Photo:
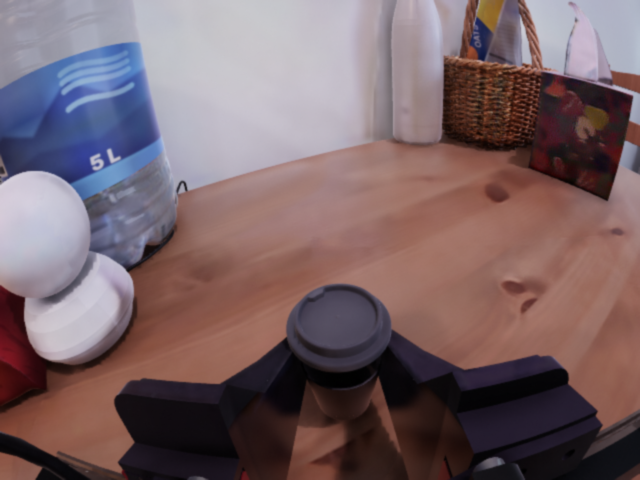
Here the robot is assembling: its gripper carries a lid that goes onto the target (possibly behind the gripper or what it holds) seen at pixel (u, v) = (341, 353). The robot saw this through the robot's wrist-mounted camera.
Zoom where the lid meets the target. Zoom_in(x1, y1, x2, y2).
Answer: zoom_in(240, 240, 400, 400)
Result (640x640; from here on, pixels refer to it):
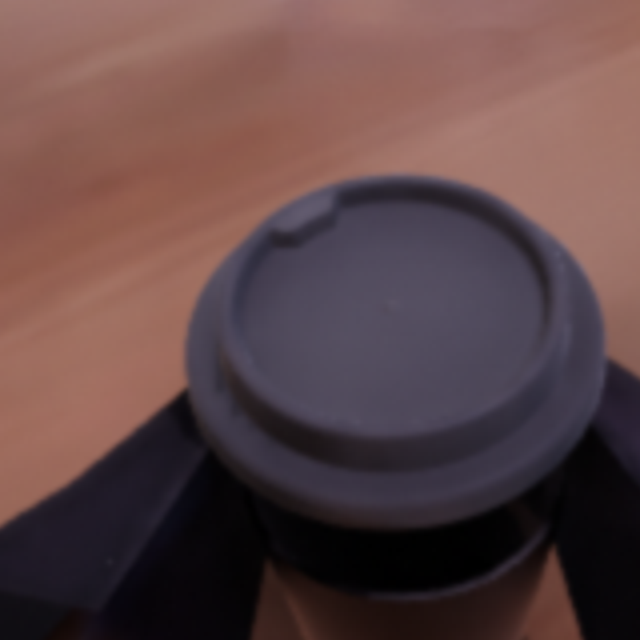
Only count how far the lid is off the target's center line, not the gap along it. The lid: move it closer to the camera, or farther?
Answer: Closer
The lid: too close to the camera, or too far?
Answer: Too far
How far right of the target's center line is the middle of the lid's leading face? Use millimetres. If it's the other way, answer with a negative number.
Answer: -0.3
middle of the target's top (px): (405,455)
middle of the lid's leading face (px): (395,352)
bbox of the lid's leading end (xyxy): [188, 205, 605, 531]
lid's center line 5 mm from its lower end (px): (392,316)
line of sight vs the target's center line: 35°
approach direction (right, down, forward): [0.09, 0.82, 0.57]
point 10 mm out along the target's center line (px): (401,390)
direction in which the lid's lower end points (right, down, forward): [0.08, 0.81, 0.58]
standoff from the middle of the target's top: 11.6 mm
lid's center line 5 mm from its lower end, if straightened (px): (392,315)
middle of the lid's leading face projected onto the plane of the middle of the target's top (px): (401,429)
